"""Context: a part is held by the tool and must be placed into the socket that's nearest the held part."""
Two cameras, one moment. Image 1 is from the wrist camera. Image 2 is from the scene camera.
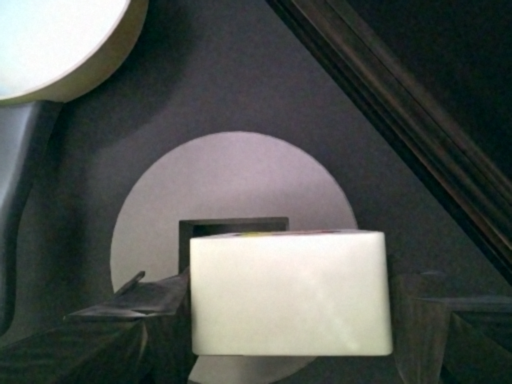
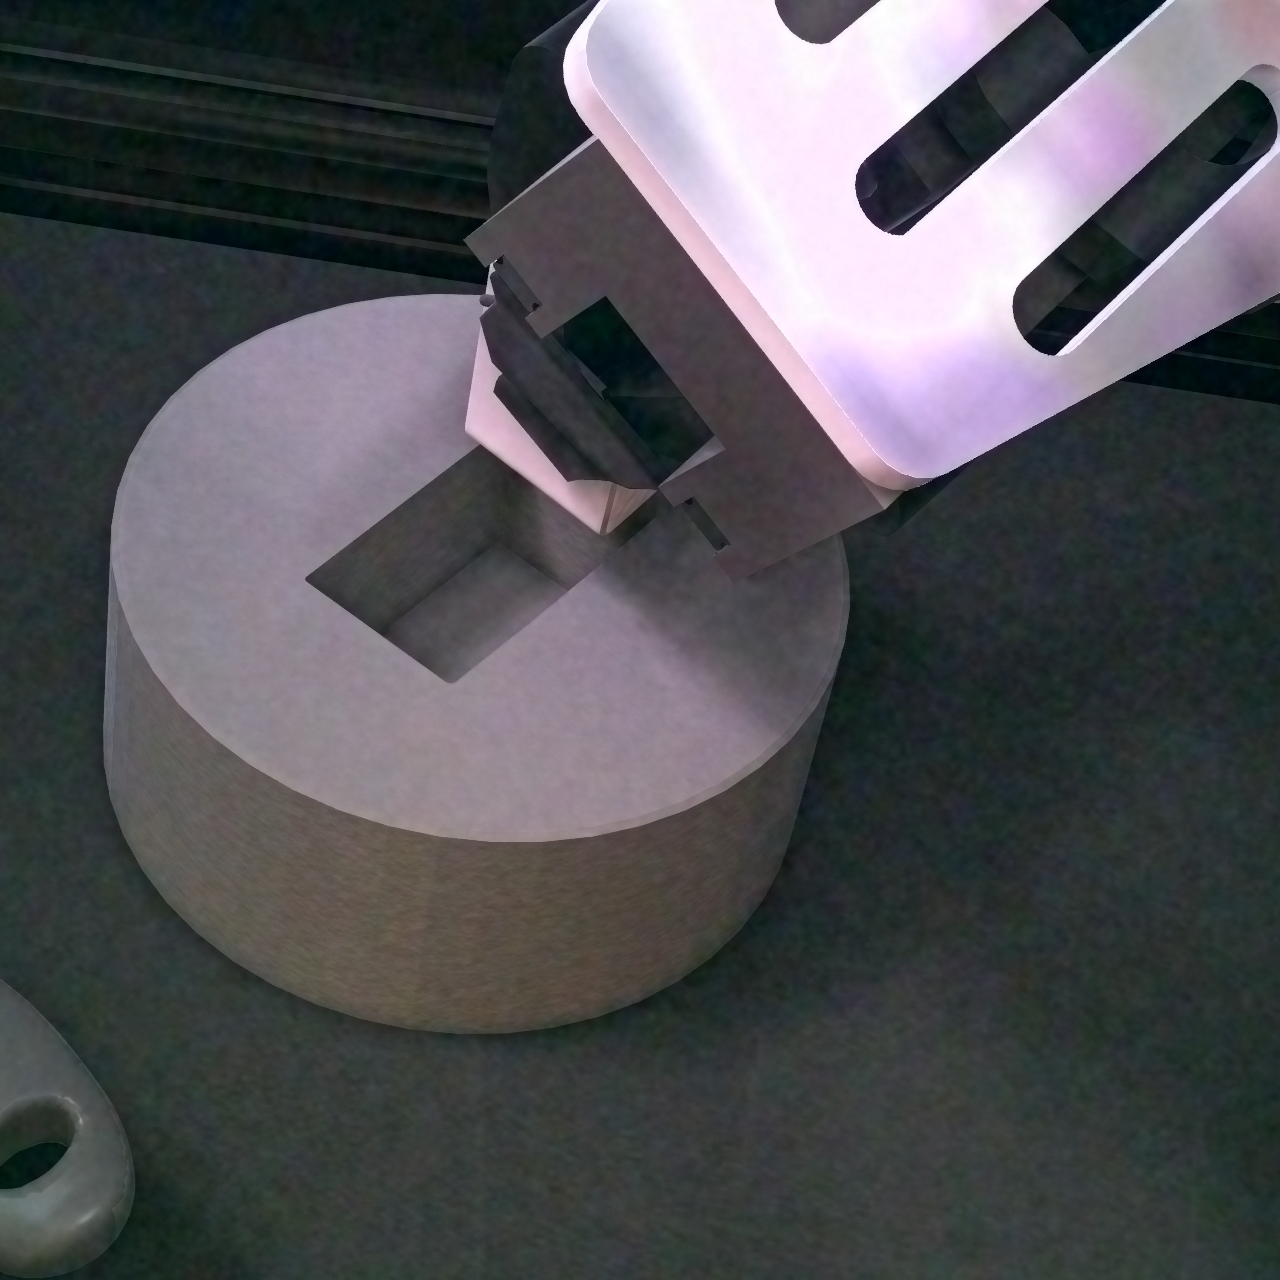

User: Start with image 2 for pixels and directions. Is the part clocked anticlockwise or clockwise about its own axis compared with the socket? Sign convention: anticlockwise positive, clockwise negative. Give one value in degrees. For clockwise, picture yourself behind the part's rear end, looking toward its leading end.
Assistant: 0.1
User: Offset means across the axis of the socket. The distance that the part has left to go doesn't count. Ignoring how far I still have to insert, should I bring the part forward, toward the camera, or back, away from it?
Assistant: I should bring it forward.
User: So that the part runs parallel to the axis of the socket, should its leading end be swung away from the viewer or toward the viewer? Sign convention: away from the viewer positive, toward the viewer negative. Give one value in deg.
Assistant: -6.6
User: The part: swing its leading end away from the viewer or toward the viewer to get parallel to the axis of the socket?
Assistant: Toward
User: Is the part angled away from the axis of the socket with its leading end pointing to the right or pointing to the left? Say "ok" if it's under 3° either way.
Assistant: ok
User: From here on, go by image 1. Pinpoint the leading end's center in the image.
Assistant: (291, 266)
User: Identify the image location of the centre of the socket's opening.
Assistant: (234, 251)
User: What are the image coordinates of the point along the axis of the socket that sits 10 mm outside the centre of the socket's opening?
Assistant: (230, 251)
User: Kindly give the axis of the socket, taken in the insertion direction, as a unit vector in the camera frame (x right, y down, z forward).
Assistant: [0.04, 0.17, 0.98]
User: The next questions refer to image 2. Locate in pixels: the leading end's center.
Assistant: (632, 403)
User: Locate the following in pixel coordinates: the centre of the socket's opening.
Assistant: (485, 546)
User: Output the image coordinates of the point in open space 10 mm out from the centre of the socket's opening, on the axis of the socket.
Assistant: (495, 486)
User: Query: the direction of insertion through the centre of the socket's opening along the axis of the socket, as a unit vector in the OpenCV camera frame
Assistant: [-0.14, 0.66, 0.74]
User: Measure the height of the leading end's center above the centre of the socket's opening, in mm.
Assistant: 14.6 mm
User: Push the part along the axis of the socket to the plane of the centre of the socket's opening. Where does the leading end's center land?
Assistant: (615, 490)
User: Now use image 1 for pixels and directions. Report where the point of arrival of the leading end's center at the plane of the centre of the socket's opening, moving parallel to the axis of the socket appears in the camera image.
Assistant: (288, 264)
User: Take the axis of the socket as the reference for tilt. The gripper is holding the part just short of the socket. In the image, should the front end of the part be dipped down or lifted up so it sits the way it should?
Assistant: down
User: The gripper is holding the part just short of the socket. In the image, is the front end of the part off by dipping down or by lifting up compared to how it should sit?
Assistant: up
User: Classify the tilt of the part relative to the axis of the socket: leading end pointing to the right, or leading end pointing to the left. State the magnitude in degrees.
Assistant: Right, 4.5°
